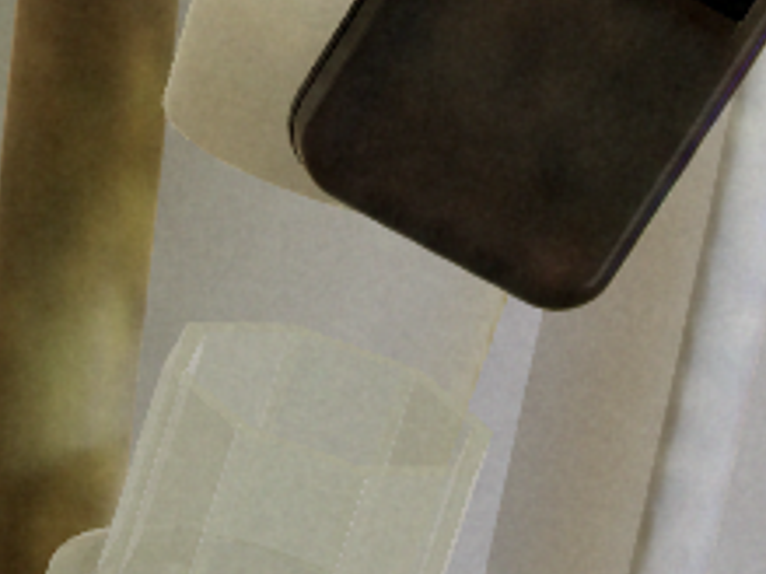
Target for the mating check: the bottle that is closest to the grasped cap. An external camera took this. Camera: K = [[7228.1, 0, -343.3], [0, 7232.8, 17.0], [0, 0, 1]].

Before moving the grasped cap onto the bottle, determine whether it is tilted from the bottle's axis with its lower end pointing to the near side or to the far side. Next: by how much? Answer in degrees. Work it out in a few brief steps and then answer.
Lower end at [375, 160]
10 mm back along its center line: [415, 11]
If it were straight, that would be at [422, 17]
The difference has a component of 4.2 px to the far side
At about 4.99 px/mm, that's 4.2 / 4.99 = 0.8 mm
Its upper end leans asin(0.8 / 10) = 5° that way, so its lower end points to the near side
=> Near side, 5 deg
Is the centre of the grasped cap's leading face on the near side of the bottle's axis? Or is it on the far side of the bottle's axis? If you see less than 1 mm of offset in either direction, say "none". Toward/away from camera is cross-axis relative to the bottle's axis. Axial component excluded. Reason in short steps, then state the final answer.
Lower end at [375, 160], bottle at [329, 398]
Gap along the axis ≈ 18.4 mm
Pushed straight on, it lands at [290, 416]
Its miss has a component of 29.3 px to the near side
Scale that way ≈ 5.68 px/mm
Offset = 29.3 / 5.68 = 5.2 mm
=> Near side
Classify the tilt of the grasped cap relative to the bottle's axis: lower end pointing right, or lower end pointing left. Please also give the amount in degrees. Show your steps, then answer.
Lower end at [375, 160]
10 mm back along its center line: [415, 11]
If it were straight, that would be at [422, 17]
The difference has a component of 8.4 px left
At about 15.96 px/mm, that's 8.4 / 15.96 = 0.5 mm
Its upper end leans asin(0.5 / 10) = 3° that way, so its lower end points right
=> Right, 3 deg
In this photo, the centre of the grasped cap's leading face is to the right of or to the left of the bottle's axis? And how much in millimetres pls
Left, 2.0 mm
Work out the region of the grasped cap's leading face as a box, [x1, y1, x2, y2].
[161, 83, 589, 240]
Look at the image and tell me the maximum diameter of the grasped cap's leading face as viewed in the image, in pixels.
440 px
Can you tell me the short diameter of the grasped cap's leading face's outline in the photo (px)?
111 px
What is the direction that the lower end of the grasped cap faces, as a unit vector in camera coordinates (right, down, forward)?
[-0.23, 0.94, 0.26]
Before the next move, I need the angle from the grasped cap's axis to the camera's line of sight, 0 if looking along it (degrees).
75 deg
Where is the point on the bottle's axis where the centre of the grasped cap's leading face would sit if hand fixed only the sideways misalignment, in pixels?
[413, 144]
